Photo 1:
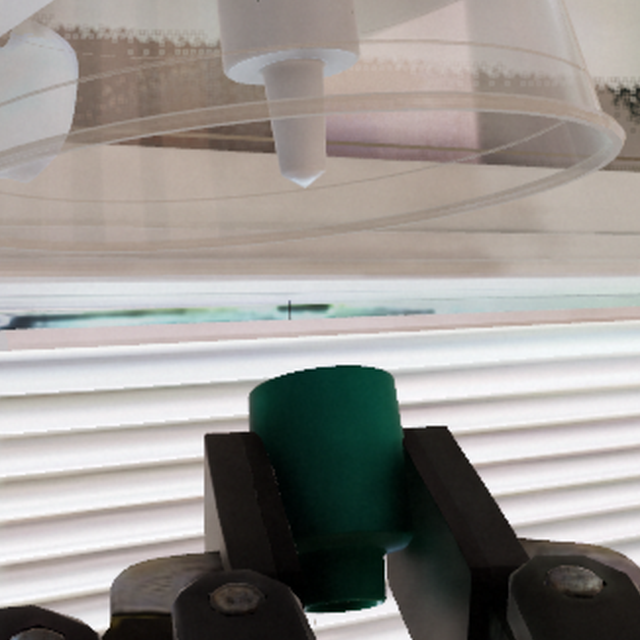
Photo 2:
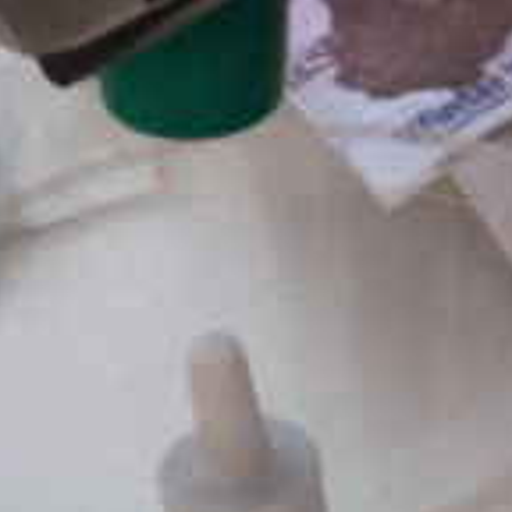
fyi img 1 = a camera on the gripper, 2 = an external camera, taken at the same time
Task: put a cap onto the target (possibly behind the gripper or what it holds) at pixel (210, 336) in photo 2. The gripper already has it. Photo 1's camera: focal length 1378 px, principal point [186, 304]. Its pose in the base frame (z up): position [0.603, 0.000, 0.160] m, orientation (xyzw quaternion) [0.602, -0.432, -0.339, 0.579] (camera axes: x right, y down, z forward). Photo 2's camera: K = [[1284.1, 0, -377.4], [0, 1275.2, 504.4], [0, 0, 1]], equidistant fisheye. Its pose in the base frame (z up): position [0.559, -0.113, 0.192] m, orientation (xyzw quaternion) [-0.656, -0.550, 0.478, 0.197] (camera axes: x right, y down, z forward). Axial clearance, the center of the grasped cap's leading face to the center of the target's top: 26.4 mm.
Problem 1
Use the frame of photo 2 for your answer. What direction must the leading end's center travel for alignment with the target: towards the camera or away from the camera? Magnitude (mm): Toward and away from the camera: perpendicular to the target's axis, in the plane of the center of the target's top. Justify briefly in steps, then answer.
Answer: Photo 2: leading end at [194, 89], target at [210, 336]
Photo 1: leading end at [320, 385], target at [304, 183]
Let g be the gap along the axis, d the offset away from photo 2's camera, and s the offset to the right in photo 2
s ≈ 4.2 mm
In photo 2 it looks 21.2 mm out along the axis: 0.87 g + 0.49 d - 0.01 s = 21.2
In photo 1 it looks -0.6 mm across the axis (right is positive): -0.69 d - 0.72 s = -0.6
Solving: g = 26.4 mm, d = -3.5 mm
Answer: Away, 3.5 mm
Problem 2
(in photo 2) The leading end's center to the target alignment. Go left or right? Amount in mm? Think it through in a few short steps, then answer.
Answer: Leading end at [194, 89], target at [210, 336]
Gap along the axis ≈ 26.4 mm
Pushed straight on, it lands at [254, 345]
Its miss has a component of 41.6 px right
Scale that way ≈ 9.95 px/mm
Offset = 41.6 / 9.95 = 4.2 mm
Answer: Left, 4.2 mm
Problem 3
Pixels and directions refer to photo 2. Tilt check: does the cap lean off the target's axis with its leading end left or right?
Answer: Left
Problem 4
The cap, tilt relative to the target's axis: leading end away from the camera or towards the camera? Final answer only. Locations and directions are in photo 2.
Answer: Away
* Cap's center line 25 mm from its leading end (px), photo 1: [339, 587]
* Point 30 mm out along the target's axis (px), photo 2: [135, 51]
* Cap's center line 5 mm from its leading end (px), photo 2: [192, 39]
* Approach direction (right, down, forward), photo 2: [0.41, 0.78, 0.46]
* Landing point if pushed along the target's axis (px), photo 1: [298, 176]
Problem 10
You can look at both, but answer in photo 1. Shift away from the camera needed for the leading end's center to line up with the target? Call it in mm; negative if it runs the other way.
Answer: 5.4
